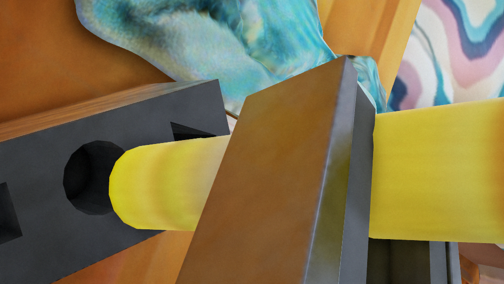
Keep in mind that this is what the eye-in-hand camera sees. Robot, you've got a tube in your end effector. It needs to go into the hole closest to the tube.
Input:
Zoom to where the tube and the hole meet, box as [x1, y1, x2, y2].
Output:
[20, 44, 260, 284]
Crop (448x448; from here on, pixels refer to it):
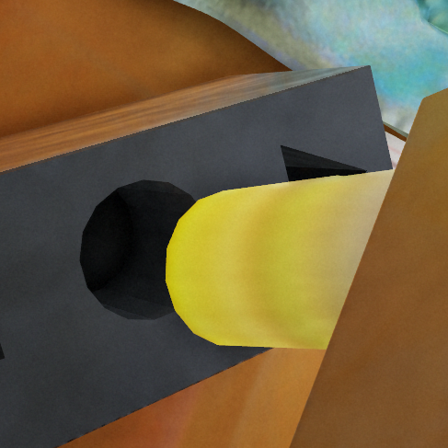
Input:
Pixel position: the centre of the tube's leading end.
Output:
(231, 267)
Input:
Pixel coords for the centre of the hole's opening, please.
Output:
(148, 250)
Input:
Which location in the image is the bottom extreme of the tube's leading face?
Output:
(220, 345)
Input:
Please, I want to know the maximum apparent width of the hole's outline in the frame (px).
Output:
143
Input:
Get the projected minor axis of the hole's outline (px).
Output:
130
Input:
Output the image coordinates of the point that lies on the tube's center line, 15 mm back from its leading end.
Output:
(296, 264)
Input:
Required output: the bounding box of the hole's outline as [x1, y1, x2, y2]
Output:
[80, 180, 211, 319]
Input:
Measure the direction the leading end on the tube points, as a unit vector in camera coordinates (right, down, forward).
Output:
[-0.71, 0.08, 0.70]
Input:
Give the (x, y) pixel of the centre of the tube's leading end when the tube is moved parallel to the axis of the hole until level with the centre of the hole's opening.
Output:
(150, 251)
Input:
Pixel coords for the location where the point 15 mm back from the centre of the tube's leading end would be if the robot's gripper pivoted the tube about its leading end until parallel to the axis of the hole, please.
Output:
(287, 279)
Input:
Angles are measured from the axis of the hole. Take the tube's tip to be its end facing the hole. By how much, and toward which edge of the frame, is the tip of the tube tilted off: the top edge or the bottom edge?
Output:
8.0° toward the bottom edge
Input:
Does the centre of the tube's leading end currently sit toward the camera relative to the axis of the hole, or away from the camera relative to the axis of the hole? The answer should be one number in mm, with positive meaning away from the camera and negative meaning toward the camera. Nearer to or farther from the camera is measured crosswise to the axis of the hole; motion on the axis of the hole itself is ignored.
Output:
0.3
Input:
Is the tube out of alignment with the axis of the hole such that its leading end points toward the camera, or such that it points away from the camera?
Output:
Toward
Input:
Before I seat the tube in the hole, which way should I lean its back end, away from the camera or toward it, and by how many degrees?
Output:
Toward the camera, by 3.9 degrees.
